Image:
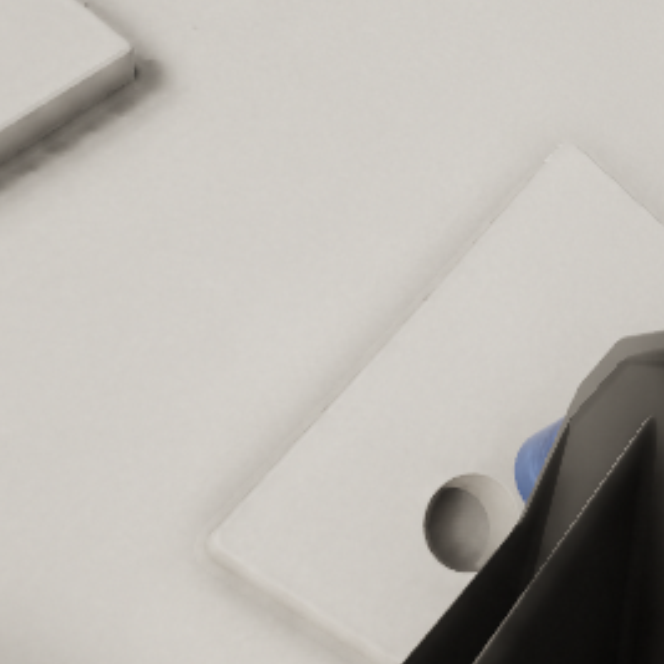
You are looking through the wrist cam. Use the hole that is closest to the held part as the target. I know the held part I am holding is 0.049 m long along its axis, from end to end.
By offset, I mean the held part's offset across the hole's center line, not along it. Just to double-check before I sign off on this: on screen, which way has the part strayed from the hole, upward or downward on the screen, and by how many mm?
Upward, 2.3 mm
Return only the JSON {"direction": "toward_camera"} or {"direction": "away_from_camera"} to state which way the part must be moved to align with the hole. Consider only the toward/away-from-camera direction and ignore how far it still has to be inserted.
{"direction": "toward_camera"}
